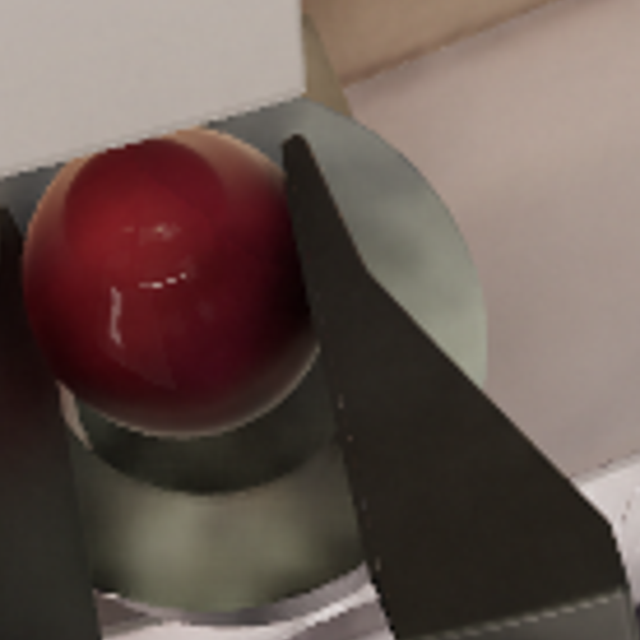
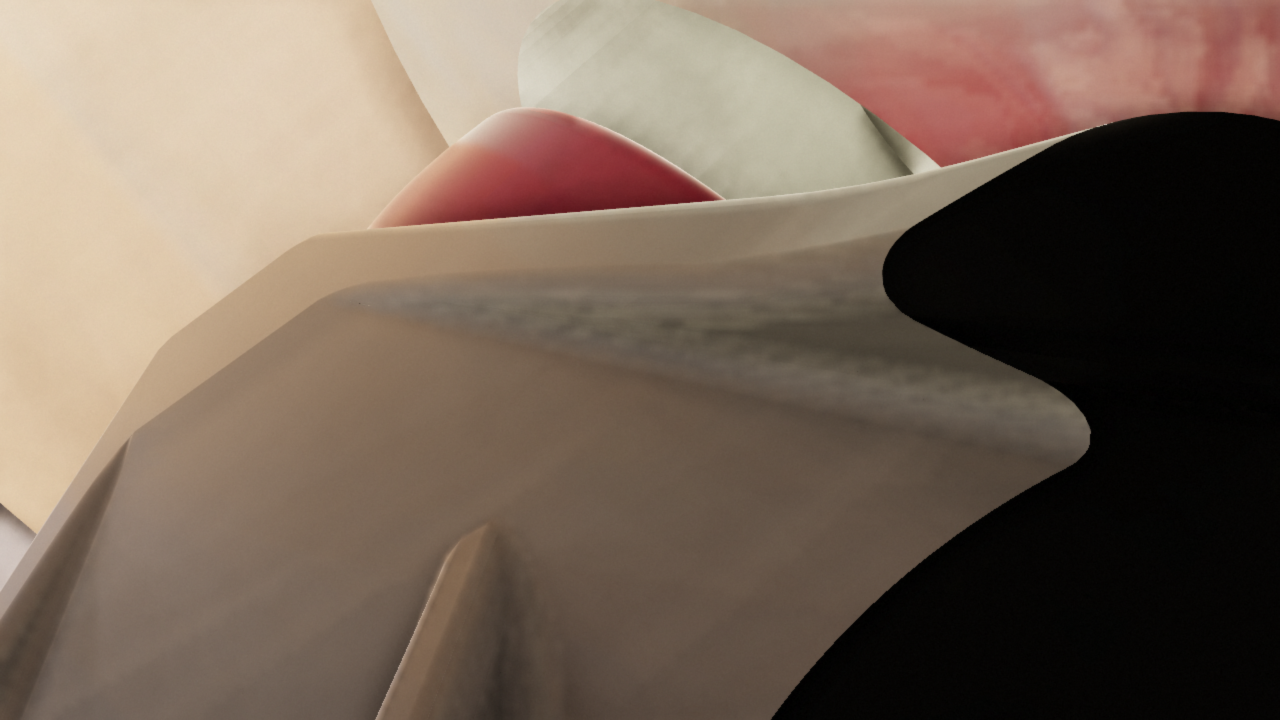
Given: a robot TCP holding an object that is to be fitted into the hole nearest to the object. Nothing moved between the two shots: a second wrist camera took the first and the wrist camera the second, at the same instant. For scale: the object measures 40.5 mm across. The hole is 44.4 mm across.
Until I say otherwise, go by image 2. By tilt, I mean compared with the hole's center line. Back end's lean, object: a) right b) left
a
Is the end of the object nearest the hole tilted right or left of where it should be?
left
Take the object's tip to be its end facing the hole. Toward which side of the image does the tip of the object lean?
Left
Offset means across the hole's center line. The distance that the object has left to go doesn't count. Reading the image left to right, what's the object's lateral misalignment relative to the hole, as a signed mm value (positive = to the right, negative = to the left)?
-2 mm
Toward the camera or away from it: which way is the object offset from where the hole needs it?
Away
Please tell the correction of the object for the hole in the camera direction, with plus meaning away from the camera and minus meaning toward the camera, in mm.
-5 mm
